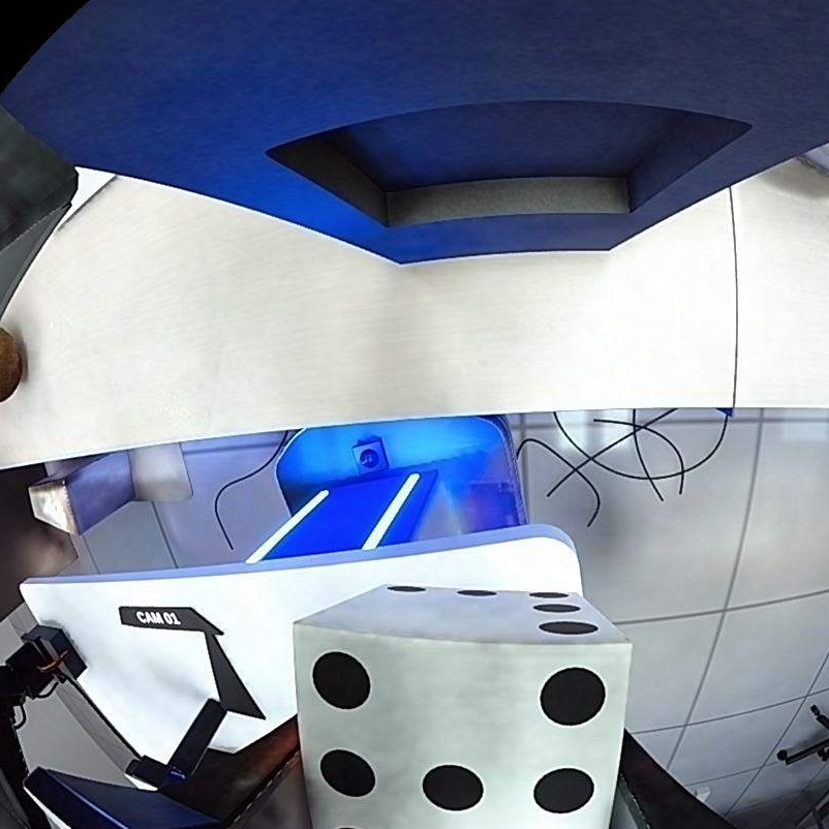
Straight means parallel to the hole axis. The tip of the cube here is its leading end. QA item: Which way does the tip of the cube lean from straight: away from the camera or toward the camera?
The tip leans 28° away from the camera.

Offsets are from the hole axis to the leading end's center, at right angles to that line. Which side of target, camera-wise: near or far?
Near.

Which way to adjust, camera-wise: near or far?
Far.

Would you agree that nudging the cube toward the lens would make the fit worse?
Yes

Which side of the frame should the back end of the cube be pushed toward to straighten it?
Right

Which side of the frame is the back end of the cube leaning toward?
Left

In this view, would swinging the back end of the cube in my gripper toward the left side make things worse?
Yes

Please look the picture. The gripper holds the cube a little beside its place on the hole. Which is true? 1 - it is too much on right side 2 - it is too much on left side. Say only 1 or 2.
2

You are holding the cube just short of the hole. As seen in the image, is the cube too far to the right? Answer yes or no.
No

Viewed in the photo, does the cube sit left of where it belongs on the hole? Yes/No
Yes
